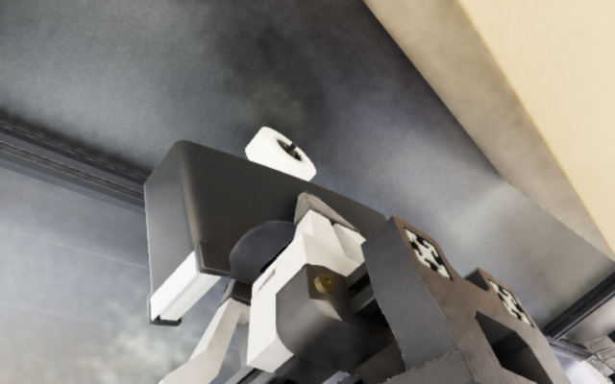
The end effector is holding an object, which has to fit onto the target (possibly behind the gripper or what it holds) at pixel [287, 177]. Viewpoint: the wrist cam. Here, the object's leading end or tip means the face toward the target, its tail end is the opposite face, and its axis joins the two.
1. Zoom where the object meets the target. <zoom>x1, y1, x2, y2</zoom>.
<zoom>130, 4, 510, 384</zoom>
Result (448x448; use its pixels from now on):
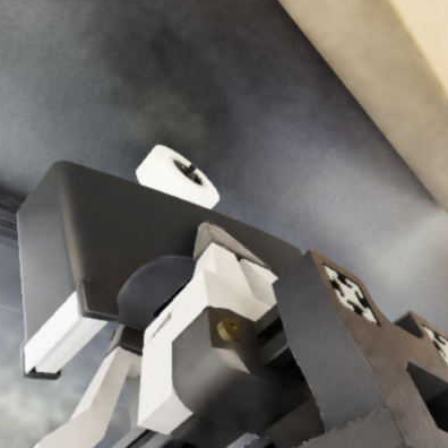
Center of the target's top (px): (185, 204)
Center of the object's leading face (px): (183, 244)
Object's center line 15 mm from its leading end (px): (192, 267)
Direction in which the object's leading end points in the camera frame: [-0.33, -0.69, 0.65]
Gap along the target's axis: 35 mm
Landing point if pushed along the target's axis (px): (174, 208)
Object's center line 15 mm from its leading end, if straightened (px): (188, 263)
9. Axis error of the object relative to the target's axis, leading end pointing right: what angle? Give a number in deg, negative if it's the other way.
-5
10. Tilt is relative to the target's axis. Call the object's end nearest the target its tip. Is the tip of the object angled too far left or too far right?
Too far left
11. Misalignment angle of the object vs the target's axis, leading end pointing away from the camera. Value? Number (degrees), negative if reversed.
-14
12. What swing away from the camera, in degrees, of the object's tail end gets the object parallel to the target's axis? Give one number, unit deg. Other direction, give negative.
-14
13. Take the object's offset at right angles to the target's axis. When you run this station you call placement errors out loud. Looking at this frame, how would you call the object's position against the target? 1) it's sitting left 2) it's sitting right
1
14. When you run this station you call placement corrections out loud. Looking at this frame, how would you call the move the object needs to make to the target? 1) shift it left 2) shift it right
2
